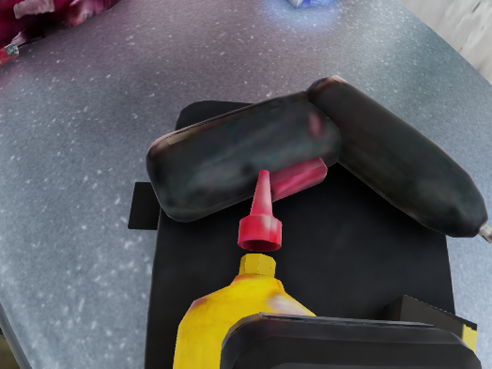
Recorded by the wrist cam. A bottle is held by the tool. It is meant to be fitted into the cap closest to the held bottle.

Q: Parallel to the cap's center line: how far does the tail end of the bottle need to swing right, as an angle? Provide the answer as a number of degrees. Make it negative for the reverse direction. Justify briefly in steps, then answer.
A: Leading end at [258, 260]
20 mm back along its center line: [253, 303]
If it were straight, that would be at [255, 305]
The difference has a component of 2.1 px left
At about 2.35 px/mm, that's 2.1 / 2.35 = 0.9 mm
Its tail end leans asin(0.9 / 20) = 3° that way, so its leading end points right
Answer: 3
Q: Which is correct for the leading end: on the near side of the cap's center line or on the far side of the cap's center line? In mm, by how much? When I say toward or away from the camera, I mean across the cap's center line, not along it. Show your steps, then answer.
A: Leading end at [258, 260], cap at [259, 245]
Gap along the axis ≈ 8.5 mm
Pushed straight in, it lands at [260, 241]
Its miss has a component of 3.7 px to the near side
Scale that way ≈ 0.65 px/mm
Offset = 3.7 / 0.65 = 5.7 mm
Answer: near side, 5.7 mm
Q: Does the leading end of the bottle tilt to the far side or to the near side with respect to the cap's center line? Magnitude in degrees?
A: far side, 7°
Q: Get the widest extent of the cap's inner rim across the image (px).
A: 36 px
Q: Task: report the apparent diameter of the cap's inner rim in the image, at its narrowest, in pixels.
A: 11 px
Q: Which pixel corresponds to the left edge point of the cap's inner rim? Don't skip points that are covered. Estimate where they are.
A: [241, 243]
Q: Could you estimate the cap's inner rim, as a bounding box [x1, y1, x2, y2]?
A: [241, 239, 277, 250]
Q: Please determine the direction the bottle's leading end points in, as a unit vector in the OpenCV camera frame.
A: [0.08, -0.91, 0.40]
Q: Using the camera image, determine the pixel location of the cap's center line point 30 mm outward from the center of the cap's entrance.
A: [254, 310]
